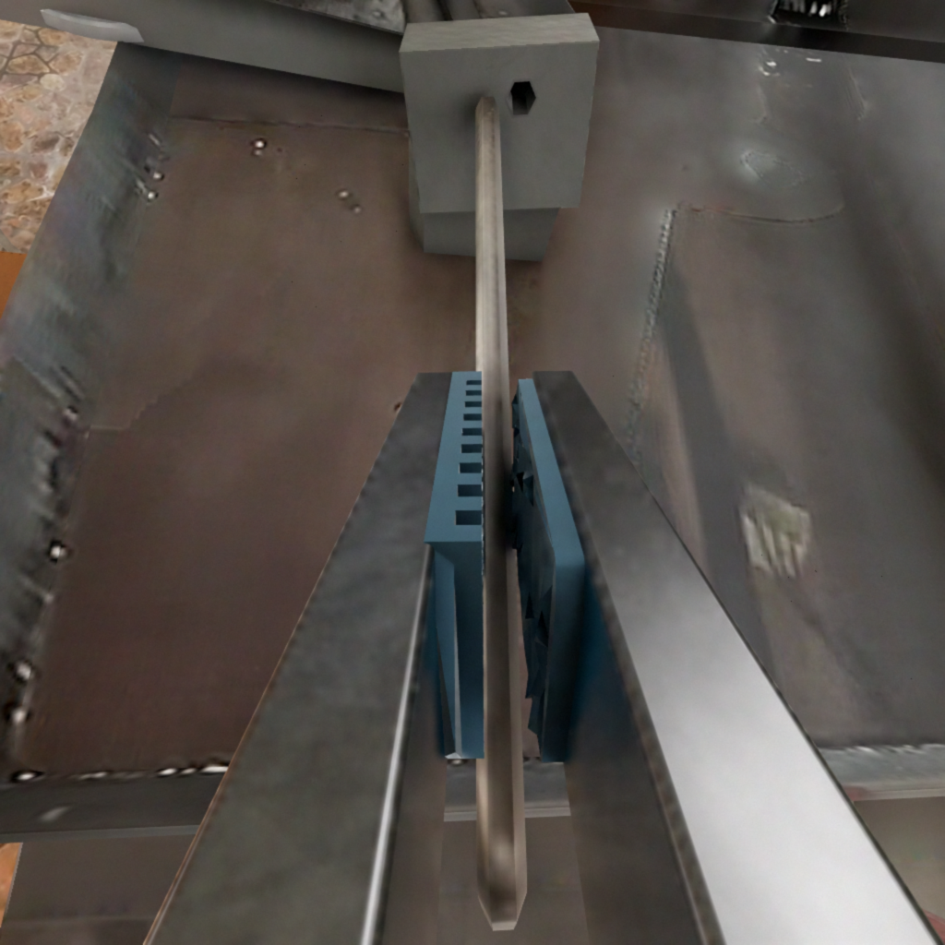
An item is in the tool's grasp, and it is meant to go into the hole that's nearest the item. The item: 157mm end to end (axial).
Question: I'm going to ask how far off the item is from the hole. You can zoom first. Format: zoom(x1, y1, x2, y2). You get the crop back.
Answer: zoom(380, 50, 550, 220)
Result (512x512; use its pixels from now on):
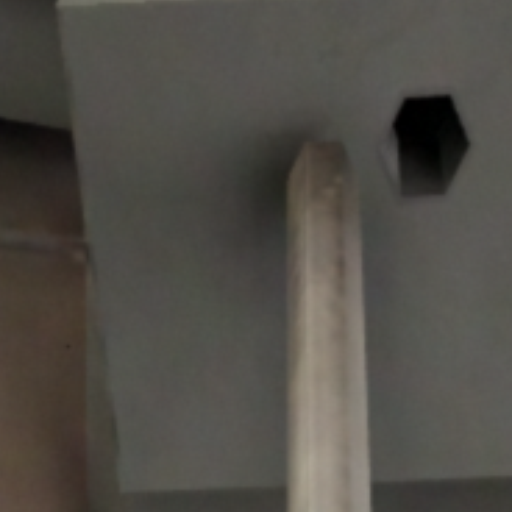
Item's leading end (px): [323, 177]
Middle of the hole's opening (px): [425, 147]
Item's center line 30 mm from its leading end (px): [327, 423]
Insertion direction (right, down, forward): [0.01, -0.81, 0.59]
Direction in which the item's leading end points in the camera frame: [0.00, -0.90, 0.45]
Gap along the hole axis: 4 mm
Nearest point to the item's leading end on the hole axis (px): [427, 166]
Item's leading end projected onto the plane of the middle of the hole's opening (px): [322, 157]

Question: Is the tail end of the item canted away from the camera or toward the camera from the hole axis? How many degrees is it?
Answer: Away, 9.5 degrees

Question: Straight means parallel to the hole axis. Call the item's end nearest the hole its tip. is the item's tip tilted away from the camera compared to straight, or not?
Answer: no

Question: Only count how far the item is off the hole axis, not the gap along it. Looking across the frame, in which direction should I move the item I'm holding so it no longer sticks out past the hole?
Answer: To the right.

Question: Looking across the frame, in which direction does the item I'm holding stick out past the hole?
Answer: To the left.

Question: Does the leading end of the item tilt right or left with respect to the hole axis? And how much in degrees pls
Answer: Right, 0.6 degrees
